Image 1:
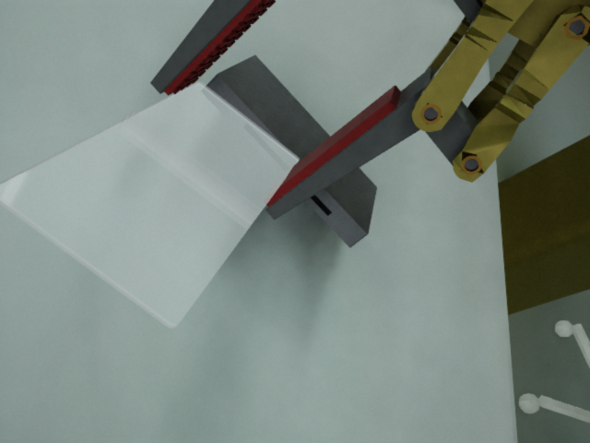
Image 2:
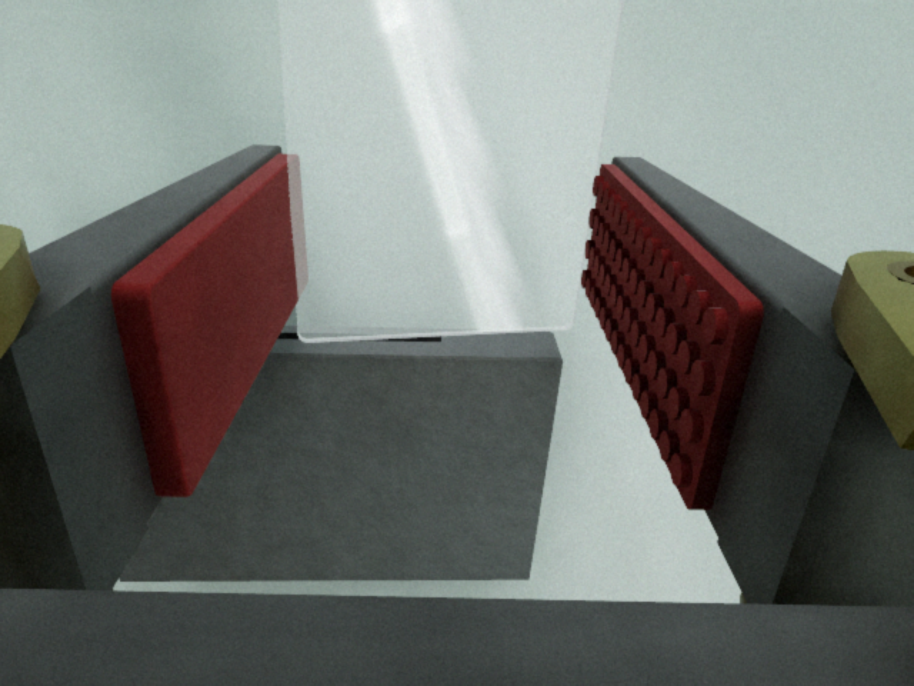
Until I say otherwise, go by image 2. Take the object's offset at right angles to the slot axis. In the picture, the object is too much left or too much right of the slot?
Too much right
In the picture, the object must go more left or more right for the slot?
More left
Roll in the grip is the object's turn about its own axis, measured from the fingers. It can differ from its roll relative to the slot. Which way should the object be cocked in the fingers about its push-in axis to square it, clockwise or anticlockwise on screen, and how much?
clockwise, 13°
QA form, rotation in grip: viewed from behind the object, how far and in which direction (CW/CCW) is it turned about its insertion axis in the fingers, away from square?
13° CCW
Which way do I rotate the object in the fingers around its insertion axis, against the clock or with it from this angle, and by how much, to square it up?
With the clock, 13°
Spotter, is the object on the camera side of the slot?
Yes
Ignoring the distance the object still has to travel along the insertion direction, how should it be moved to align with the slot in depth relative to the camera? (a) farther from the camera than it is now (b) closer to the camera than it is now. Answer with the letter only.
a
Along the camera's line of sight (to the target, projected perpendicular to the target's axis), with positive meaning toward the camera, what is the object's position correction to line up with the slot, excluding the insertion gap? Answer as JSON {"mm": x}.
{"mm": -5.2}
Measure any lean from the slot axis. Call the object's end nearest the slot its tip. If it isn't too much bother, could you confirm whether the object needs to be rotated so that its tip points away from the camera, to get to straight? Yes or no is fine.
Yes
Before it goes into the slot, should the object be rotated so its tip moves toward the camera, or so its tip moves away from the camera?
It should be rotated so its tip moves away from the camera.
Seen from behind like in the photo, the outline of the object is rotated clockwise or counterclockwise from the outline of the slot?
counterclockwise
